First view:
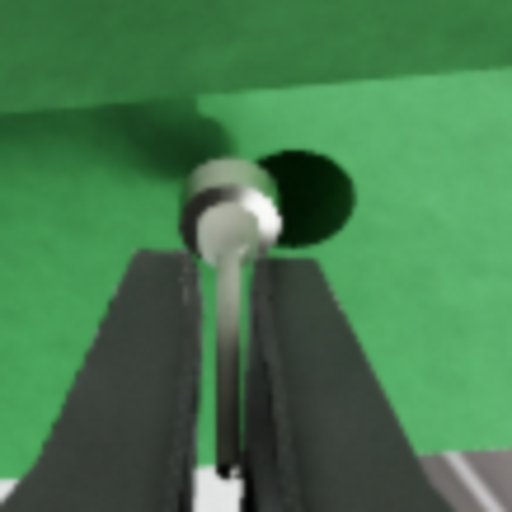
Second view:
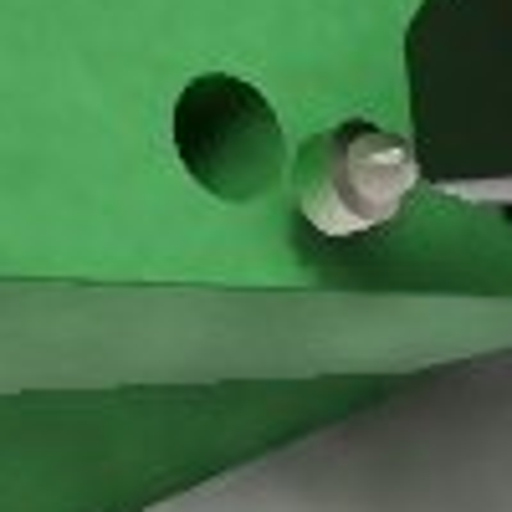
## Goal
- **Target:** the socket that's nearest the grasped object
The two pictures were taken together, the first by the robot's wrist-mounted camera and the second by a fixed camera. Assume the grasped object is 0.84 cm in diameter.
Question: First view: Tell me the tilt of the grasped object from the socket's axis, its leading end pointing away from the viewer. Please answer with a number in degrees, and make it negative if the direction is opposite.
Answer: 2.9
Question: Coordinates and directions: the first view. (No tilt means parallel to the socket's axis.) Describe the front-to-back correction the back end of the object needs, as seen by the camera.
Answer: Leaning away from the camera
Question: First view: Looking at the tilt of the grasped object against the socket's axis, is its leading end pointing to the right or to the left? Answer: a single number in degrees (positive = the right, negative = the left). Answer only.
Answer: 0.4
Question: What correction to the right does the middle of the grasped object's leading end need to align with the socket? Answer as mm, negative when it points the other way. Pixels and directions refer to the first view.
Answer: 6
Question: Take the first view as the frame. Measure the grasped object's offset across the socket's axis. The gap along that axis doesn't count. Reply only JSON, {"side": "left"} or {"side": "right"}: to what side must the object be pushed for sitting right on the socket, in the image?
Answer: {"side": "right"}
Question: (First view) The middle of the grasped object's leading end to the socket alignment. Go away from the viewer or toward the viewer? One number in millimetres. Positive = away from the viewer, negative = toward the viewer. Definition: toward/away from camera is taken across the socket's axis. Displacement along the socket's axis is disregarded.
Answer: 5
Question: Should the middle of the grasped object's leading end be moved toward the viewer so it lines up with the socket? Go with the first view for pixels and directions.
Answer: No
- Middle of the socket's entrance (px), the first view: (293, 200)
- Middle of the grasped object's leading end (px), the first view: (229, 199)
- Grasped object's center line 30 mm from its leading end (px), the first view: (228, 438)
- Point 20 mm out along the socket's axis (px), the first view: (302, 352)
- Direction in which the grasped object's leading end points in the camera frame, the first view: [0.05, -0.61, 0.79]
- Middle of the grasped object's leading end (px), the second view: (332, 182)
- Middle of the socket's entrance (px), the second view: (232, 136)
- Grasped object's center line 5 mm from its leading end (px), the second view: (376, 167)
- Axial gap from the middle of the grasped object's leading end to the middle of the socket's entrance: 5 mm
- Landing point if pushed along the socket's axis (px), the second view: (287, 201)
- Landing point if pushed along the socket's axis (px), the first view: (228, 161)
